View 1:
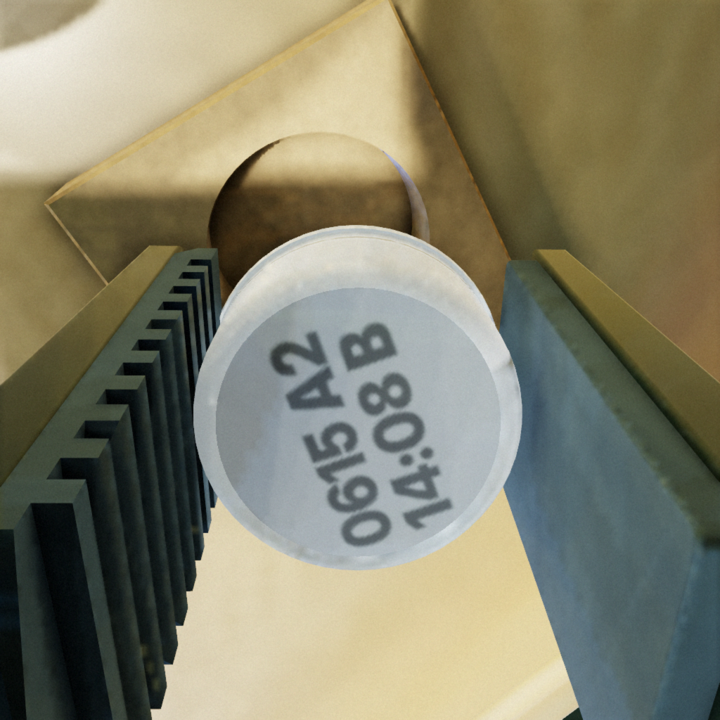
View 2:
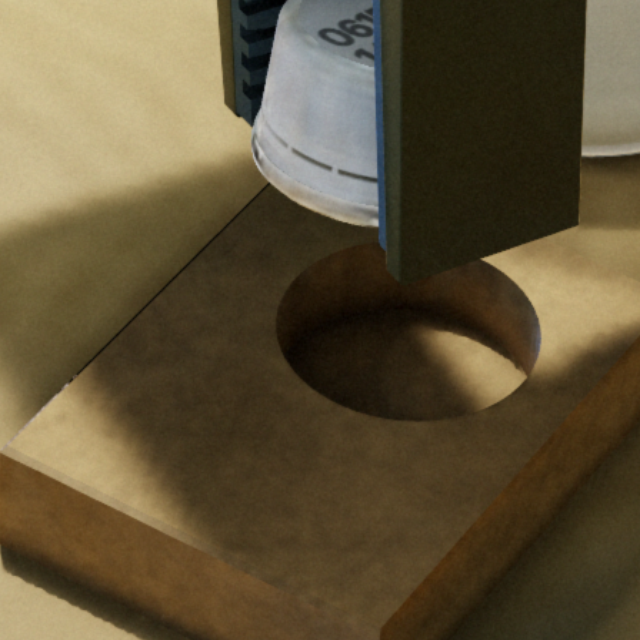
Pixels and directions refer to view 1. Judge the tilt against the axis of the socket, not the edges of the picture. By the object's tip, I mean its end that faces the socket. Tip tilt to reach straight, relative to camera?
11° toward the camera.
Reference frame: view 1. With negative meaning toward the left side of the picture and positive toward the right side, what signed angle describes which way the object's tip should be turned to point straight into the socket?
-5°
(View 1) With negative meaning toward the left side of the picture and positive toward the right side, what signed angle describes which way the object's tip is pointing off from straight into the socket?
+5°
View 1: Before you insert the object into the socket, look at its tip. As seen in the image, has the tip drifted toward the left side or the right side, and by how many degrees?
The right side, 5 degrees
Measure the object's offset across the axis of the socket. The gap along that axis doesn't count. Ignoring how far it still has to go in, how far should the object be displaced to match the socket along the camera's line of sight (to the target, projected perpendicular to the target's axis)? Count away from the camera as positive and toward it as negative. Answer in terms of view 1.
-6 mm
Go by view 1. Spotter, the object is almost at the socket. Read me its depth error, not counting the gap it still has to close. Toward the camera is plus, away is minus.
-6 mm
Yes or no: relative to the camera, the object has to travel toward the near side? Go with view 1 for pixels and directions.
Yes
